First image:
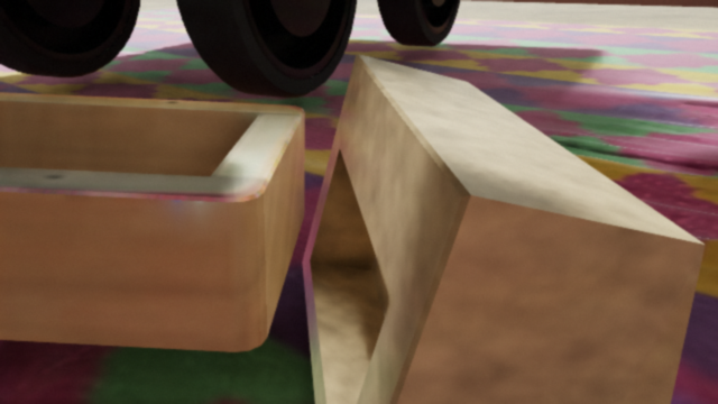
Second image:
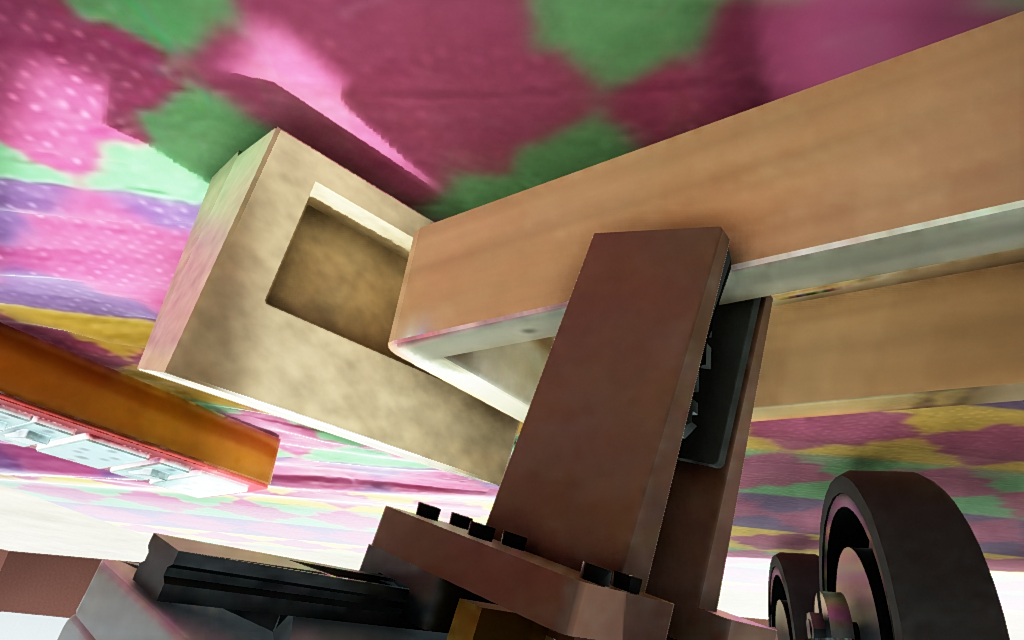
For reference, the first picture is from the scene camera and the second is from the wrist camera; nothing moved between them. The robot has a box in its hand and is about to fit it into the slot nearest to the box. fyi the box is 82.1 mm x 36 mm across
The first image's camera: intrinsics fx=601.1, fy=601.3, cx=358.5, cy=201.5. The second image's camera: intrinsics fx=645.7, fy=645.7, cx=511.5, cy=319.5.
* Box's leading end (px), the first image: [288, 205]
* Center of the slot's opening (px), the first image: [337, 274]
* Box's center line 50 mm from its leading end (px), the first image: [105, 196]
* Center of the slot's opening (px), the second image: [412, 302]
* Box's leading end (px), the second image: [484, 345]
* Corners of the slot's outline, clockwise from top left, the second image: [315, 181], [523, 301], [492, 402], [263, 302]
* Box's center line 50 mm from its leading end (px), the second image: [624, 318]
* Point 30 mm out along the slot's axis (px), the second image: [466, 296]
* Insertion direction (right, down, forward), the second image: [-0.63, 0.03, 0.77]
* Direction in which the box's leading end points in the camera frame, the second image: [-0.79, 0.17, 0.59]
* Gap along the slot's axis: 12.8 mm
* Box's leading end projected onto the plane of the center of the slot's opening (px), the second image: [461, 345]
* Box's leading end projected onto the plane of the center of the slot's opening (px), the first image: [334, 214]
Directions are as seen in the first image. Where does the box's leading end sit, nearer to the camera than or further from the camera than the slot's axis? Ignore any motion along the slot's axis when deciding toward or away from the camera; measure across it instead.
Further
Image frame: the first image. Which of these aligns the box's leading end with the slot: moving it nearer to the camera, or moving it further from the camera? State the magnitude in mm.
Nearer, 18.4 mm
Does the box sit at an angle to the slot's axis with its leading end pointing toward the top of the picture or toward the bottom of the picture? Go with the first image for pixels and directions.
Up
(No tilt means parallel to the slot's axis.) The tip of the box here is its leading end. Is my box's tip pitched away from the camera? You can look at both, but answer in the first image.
No.
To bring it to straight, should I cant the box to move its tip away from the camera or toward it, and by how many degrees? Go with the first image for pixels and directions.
Tip away from the camera, 14°
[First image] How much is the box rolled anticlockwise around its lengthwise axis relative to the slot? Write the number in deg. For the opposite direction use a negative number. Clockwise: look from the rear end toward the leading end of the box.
-1
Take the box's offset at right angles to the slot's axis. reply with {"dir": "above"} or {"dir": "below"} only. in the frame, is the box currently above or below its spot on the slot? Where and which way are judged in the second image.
{"dir": "below"}
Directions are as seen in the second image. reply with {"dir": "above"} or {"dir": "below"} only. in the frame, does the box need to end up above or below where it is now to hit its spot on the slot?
{"dir": "above"}
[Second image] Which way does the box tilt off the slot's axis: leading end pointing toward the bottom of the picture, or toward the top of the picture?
Down
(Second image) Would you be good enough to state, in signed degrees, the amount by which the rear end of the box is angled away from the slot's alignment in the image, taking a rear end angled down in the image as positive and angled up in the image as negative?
-7°
